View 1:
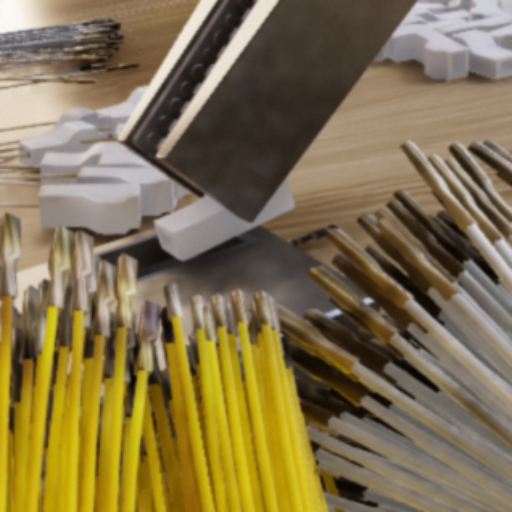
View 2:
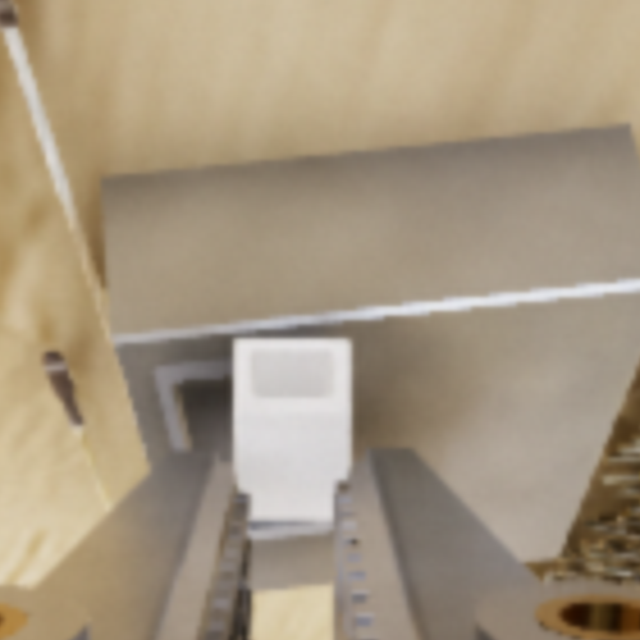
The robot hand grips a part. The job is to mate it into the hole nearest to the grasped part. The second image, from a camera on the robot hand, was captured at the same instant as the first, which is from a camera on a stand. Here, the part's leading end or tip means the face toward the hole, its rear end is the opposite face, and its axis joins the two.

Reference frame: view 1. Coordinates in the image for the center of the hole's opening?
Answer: (162, 252)
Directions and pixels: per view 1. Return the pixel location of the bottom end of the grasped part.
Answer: (228, 228)
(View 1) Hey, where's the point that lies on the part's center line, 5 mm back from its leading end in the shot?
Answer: (221, 207)
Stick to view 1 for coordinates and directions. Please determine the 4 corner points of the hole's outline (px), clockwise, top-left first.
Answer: (80, 261), (210, 219), (245, 242), (108, 288)
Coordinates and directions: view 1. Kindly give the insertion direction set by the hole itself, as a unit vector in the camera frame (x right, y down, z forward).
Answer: [0.16, 0.89, 0.42]
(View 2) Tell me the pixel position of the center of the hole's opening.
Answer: (255, 461)
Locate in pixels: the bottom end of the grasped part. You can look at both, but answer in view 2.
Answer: (291, 406)
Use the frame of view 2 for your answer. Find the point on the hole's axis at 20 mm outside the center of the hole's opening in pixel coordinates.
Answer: (274, 631)
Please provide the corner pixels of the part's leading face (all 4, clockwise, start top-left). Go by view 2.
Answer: (233, 336), (350, 336), (337, 461), (245, 461)
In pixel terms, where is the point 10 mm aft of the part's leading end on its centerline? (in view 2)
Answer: (292, 504)
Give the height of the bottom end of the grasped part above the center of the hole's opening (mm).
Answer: 3
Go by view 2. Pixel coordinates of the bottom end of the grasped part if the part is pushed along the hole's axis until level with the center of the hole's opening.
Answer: (288, 383)
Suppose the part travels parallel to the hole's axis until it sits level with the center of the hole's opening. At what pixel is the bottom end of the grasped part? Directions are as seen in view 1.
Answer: (229, 240)
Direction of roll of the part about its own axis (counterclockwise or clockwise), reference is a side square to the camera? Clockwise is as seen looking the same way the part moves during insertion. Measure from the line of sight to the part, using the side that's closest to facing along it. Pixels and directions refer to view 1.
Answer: counterclockwise
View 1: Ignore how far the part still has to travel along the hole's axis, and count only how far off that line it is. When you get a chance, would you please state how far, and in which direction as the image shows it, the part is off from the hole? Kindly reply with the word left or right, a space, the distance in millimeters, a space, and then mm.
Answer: right 14 mm
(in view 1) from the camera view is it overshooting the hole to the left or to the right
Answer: to the right
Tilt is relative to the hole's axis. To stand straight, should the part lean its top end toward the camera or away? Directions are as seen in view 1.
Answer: toward
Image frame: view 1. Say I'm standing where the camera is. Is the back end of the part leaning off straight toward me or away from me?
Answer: Away
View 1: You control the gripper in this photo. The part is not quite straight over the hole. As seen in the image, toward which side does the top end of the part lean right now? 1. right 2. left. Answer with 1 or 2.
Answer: 2
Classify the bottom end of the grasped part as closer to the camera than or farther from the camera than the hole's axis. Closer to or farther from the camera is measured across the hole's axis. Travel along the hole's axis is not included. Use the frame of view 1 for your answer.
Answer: farther
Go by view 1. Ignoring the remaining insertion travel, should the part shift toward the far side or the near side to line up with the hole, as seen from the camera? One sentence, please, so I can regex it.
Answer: It should shift toward the near side.
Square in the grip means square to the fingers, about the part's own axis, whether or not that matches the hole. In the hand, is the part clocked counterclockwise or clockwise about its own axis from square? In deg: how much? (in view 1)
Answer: 1° clockwise
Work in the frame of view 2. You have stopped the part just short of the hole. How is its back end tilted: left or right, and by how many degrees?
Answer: Left, 6°
